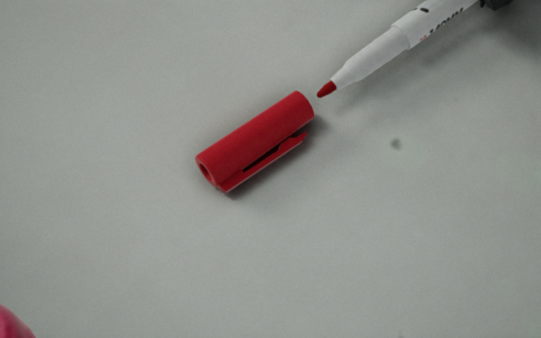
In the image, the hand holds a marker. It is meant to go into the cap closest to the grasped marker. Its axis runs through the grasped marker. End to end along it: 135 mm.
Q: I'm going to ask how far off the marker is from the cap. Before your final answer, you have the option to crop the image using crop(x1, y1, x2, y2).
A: crop(270, 40, 390, 160)
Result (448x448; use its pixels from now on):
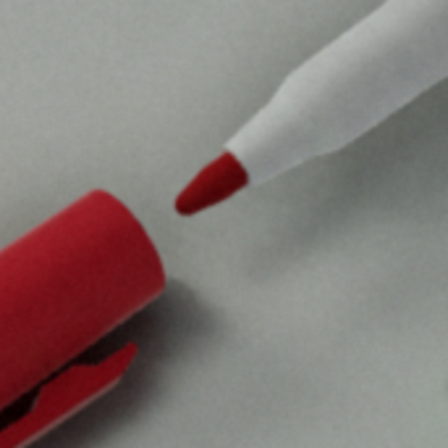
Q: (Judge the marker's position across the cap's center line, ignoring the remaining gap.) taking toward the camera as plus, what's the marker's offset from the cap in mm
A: +2.9 mm
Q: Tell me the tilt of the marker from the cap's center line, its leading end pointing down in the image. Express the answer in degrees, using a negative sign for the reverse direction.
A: 1
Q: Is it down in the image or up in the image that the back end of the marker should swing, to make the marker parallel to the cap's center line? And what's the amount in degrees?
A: Down, 1°
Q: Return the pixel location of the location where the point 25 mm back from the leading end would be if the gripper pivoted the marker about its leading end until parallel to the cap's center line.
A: [396, 59]
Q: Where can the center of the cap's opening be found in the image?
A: [128, 240]
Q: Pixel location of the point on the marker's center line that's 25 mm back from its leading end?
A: [397, 52]
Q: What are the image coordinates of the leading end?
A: [176, 210]
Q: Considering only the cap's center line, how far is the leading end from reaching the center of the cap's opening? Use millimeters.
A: 4.2 mm
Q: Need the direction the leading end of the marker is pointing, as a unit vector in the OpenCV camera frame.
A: [-0.79, 0.57, -0.23]
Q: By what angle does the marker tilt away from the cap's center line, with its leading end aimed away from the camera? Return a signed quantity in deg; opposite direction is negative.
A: 2
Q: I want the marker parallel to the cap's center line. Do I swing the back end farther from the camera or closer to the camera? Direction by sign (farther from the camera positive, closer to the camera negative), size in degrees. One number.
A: 2
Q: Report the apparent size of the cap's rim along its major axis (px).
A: 107 px
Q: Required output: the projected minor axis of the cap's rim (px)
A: 34 px
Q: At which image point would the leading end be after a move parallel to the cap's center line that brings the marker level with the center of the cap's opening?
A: [139, 236]
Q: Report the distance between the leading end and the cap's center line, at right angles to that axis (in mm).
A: 2.9 mm
